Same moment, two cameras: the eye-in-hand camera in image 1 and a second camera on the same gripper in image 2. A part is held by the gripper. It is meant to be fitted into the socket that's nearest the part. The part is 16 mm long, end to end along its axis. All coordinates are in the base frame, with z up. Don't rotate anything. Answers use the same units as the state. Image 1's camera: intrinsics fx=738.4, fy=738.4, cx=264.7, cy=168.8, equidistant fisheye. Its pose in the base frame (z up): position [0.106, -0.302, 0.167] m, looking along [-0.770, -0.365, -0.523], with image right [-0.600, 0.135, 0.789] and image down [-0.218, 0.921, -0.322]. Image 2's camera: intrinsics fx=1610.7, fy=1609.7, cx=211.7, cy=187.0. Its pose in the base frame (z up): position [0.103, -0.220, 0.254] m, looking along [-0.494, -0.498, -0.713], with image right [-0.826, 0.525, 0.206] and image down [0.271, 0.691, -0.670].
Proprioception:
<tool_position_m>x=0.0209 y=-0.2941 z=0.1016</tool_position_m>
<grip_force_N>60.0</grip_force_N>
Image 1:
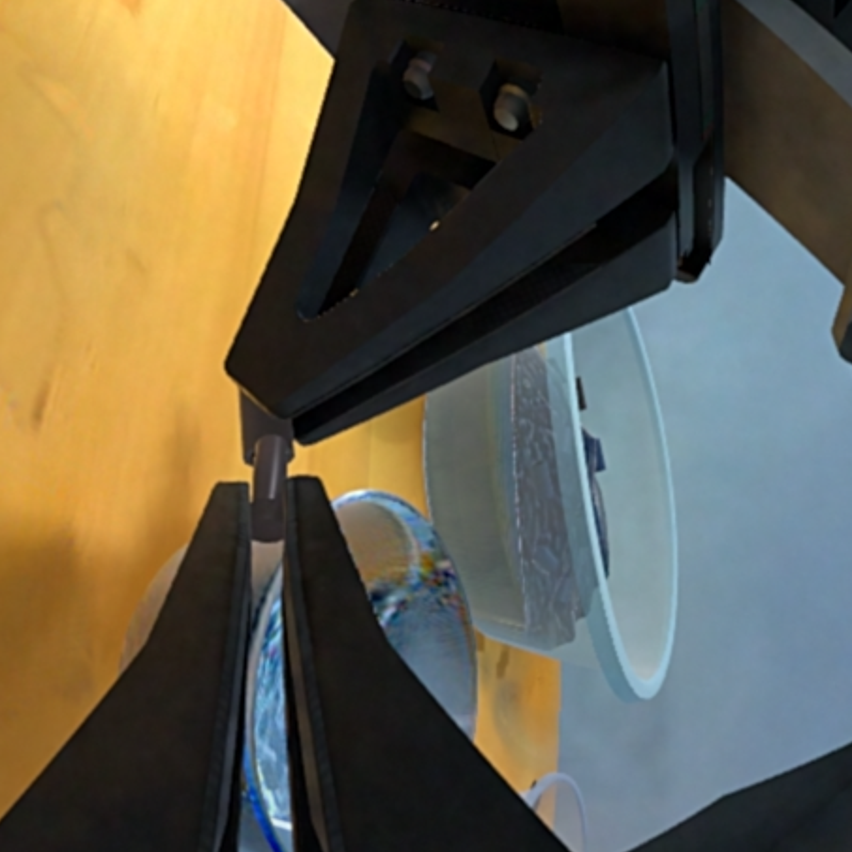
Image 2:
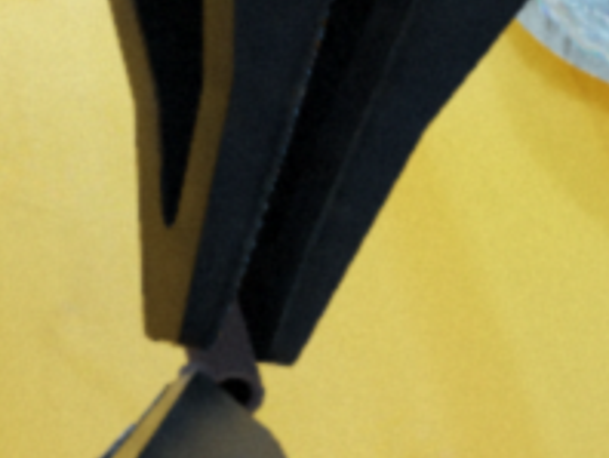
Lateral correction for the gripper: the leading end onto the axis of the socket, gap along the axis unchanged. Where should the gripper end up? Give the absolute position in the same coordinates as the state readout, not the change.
x=0.0164 y=-0.2905 z=0.0972
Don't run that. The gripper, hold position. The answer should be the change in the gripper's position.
x=0.0000 y=0.0000 z=0.0000
